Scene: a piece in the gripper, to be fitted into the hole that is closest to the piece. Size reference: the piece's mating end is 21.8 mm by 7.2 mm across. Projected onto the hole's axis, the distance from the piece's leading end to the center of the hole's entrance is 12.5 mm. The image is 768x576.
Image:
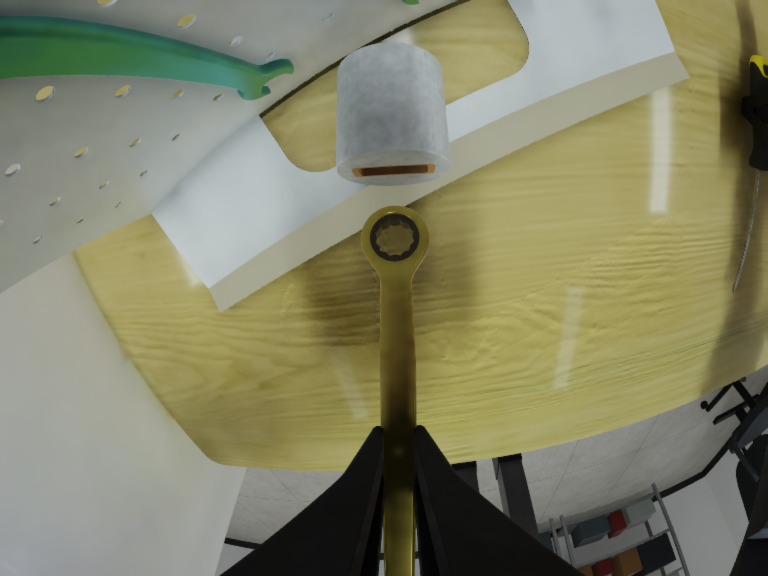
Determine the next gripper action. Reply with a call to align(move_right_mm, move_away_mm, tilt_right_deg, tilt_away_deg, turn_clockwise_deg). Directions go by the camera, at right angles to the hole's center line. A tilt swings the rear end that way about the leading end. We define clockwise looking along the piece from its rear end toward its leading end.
align(0.3, -1.6, 1, 8, -1)

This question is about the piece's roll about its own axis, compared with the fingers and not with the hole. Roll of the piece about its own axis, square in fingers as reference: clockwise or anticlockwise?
anticlockwise

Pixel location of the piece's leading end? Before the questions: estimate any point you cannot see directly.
(394, 207)

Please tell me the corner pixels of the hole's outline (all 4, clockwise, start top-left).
(357, 168), (428, 164), (427, 172), (361, 176)

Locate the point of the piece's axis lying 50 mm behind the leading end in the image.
(397, 363)

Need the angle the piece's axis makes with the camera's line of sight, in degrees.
70°

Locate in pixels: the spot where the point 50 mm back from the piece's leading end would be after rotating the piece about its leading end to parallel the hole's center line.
(399, 359)

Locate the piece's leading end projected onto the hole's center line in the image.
(395, 206)

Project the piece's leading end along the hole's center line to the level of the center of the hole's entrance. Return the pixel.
(393, 171)
